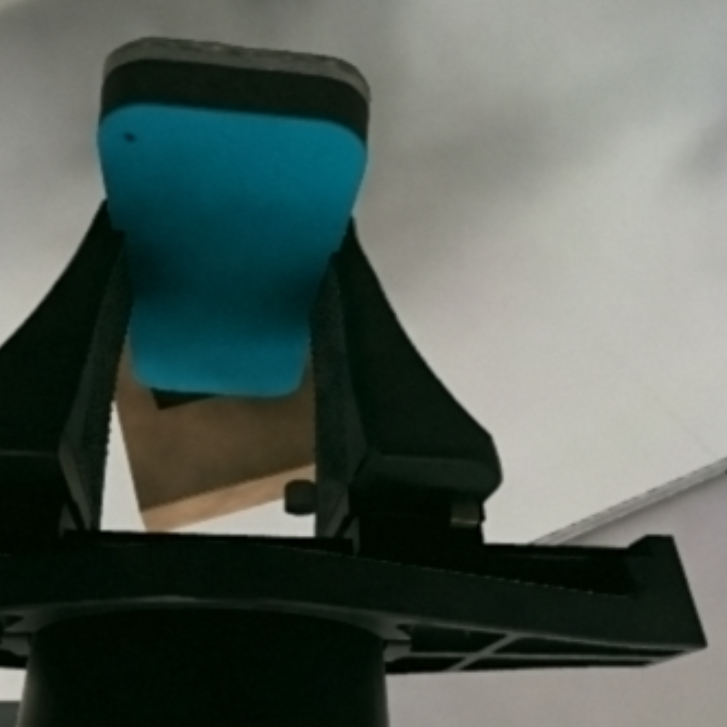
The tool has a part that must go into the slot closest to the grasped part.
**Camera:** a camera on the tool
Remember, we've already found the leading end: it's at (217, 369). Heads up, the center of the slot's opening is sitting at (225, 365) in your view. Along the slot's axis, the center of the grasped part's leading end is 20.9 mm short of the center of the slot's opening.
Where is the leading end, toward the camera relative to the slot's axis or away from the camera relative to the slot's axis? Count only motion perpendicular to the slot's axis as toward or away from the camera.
Toward

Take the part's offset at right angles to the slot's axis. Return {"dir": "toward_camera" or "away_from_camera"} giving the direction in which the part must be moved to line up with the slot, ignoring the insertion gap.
{"dir": "away_from_camera"}

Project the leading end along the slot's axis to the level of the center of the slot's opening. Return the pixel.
(217, 397)

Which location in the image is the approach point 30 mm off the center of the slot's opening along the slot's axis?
(226, 322)

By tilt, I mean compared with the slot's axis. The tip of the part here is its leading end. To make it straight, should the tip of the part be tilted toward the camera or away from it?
The tip should be tilted 2° away from the camera.

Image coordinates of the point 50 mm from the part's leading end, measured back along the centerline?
(224, 276)

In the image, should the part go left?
No

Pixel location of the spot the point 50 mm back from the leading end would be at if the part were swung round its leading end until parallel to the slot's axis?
(218, 281)

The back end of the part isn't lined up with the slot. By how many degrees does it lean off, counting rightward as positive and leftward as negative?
+2°

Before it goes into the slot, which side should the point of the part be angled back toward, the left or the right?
It should be angled back toward the right.

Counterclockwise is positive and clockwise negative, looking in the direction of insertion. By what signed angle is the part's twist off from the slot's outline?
-18°

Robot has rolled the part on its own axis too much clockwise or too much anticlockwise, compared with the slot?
clockwise

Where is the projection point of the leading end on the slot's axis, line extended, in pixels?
(226, 336)
